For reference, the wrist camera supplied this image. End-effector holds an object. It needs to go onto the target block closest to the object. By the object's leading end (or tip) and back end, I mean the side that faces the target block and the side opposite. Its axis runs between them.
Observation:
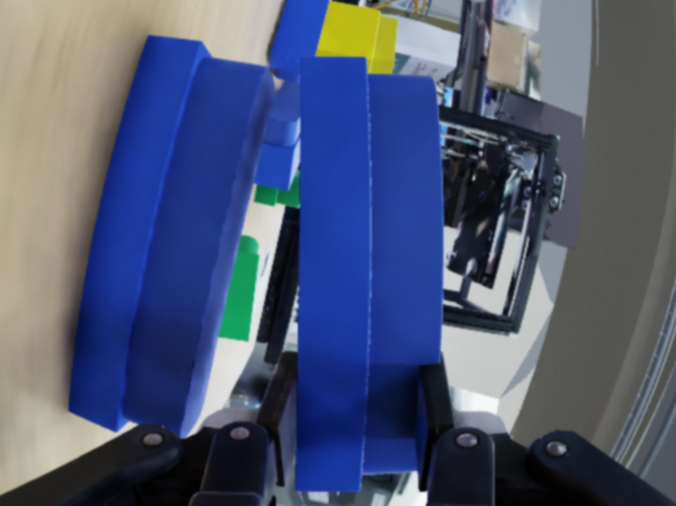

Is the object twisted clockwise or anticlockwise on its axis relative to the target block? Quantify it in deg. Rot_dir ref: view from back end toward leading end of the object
clockwise, 1.8°
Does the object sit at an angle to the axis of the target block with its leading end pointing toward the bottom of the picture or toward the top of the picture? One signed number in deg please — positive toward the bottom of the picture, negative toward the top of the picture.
12.6
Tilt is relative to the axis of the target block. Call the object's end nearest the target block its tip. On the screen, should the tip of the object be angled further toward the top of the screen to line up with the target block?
Yes
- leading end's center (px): (300, 278)
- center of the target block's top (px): (226, 260)
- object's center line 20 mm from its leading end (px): (367, 278)
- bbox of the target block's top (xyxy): [181, 67, 273, 435]
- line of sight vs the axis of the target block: 78.0°
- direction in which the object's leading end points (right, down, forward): [-1.00, 0.00, 0.07]
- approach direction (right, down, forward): [-0.97, -0.22, 0.10]
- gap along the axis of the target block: 23.6 mm
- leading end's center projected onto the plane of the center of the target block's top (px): (224, 259)
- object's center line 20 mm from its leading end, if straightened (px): (365, 293)
